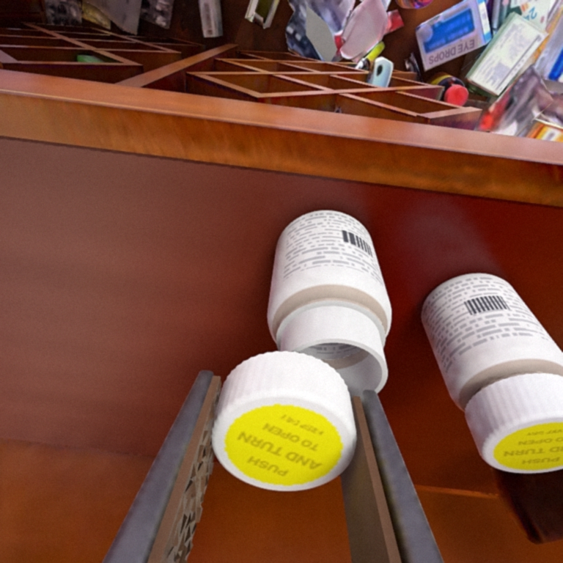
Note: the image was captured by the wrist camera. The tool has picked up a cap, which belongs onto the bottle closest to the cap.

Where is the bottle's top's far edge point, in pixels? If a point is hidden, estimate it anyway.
[330, 408]
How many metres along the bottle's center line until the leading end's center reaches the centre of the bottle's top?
0.0047 m
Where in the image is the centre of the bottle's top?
[332, 376]
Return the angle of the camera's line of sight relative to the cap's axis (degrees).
46
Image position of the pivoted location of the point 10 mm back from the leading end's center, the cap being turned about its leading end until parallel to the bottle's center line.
[283, 435]
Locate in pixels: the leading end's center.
[284, 402]
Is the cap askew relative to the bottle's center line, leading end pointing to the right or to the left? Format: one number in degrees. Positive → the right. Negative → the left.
-1
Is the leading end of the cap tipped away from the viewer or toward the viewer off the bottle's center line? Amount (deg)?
10° away
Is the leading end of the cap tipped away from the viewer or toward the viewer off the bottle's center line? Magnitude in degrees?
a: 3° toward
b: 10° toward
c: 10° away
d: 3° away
c
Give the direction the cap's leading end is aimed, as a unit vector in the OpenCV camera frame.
[0.04, -0.44, 0.89]
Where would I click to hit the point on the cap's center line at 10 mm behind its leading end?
[283, 431]
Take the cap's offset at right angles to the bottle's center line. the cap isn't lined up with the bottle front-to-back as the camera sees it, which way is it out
back, away from the camera
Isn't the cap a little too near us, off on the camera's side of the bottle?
No
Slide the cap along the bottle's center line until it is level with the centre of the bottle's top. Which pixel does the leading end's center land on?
[285, 389]
